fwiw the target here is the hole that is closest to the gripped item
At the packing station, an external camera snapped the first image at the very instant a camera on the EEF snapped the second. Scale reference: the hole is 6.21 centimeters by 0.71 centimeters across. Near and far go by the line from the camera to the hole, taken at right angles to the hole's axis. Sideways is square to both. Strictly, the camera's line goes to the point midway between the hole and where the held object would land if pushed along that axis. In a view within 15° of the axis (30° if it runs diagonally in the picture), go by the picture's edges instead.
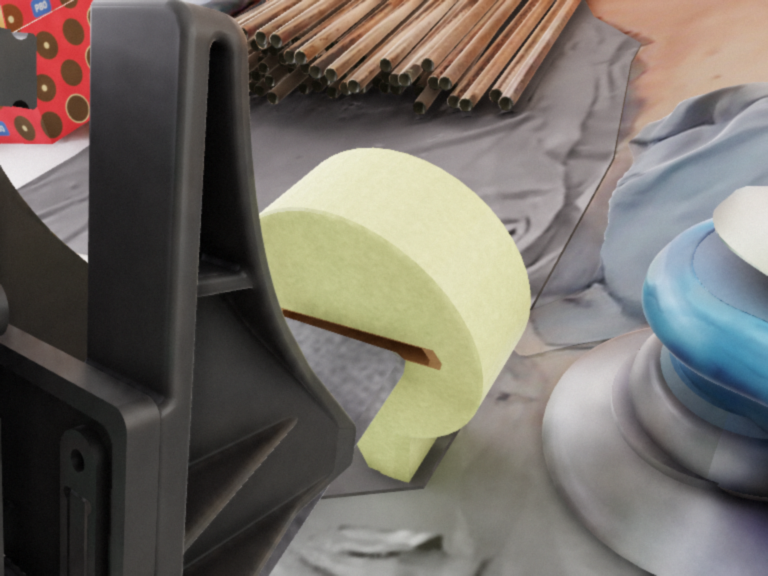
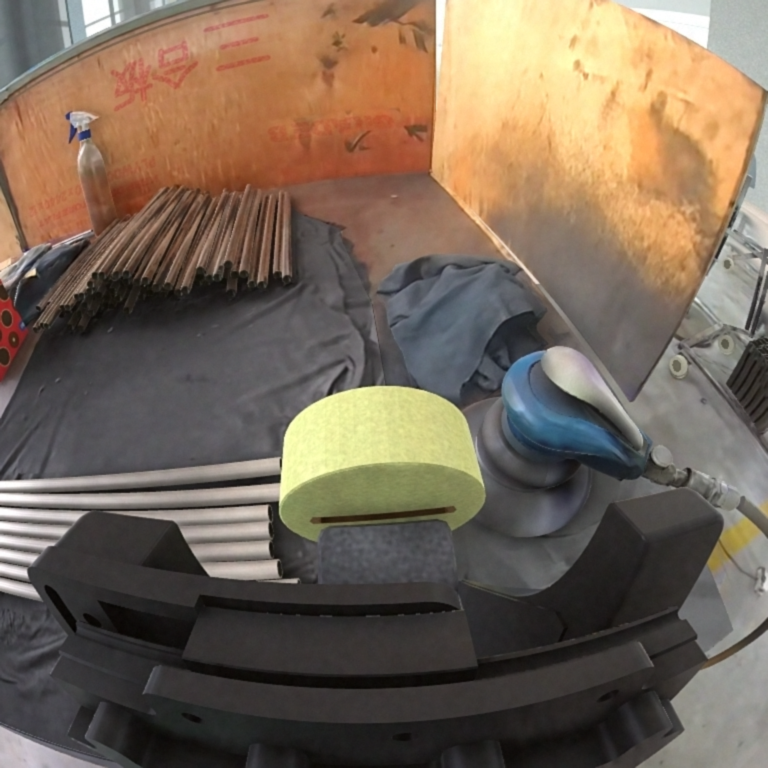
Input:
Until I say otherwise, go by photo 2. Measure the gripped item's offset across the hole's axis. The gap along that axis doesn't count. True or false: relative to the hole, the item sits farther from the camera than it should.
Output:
False

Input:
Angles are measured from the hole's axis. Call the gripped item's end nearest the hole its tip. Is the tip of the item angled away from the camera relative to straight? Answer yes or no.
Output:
no

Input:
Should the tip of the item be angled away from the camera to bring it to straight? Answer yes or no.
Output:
yes

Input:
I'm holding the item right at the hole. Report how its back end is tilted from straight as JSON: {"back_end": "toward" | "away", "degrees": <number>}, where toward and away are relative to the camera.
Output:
{"back_end": "away", "degrees": 5.4}
